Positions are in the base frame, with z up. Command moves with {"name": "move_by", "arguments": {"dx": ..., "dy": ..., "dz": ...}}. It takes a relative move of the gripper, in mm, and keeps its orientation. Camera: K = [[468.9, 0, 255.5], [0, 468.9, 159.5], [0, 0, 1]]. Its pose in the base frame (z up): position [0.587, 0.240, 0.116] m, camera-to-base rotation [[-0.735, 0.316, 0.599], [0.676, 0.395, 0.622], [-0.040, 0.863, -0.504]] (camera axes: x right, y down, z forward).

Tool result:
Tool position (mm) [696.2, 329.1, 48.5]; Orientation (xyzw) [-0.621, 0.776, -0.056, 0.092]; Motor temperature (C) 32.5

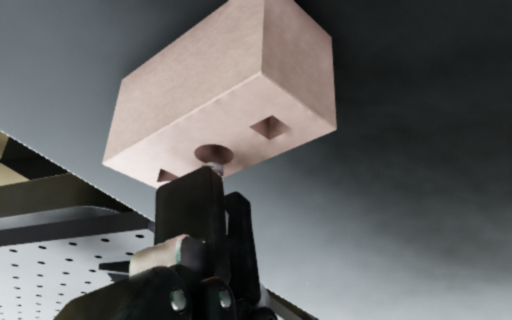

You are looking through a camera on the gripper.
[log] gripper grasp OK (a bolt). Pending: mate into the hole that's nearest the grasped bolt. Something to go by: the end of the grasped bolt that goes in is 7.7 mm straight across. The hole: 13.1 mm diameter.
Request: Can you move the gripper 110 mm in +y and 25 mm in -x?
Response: {"name": "move_by", "arguments": {"dx": -25.0, "dy": 110.0, "dz": 0.0}}
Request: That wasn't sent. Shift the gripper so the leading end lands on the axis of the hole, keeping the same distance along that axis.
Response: {"name": "move_by", "arguments": {"dx": -4.9, "dy": -4.1, "dz": 0.0}}
